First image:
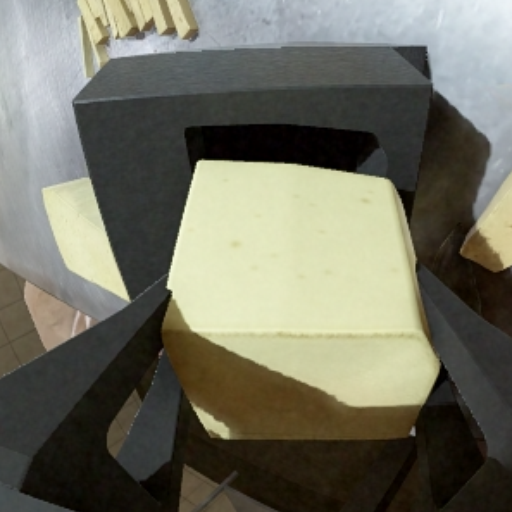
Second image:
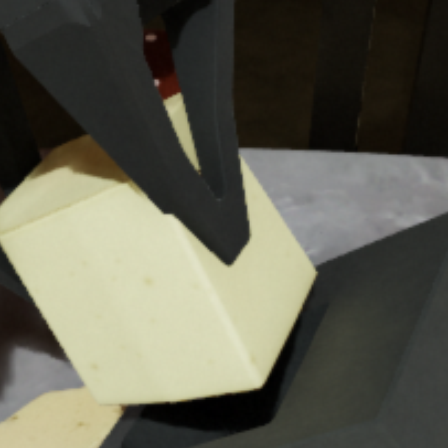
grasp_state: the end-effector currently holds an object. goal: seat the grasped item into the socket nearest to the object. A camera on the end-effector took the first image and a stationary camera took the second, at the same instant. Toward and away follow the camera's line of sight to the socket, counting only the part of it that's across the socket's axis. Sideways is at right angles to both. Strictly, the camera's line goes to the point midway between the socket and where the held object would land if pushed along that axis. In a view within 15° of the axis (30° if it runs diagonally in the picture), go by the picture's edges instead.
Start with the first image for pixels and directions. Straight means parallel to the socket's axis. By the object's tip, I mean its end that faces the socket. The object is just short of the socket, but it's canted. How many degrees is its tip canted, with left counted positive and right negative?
-9°

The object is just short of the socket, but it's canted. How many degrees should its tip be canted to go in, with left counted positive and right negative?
+9°

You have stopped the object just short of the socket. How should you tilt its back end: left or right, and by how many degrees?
Right, 9°

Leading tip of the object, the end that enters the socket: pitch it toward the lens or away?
Toward the lens

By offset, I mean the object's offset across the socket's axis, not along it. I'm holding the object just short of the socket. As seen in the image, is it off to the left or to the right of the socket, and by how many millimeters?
To the right, 1.2 mm

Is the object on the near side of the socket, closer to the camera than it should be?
No
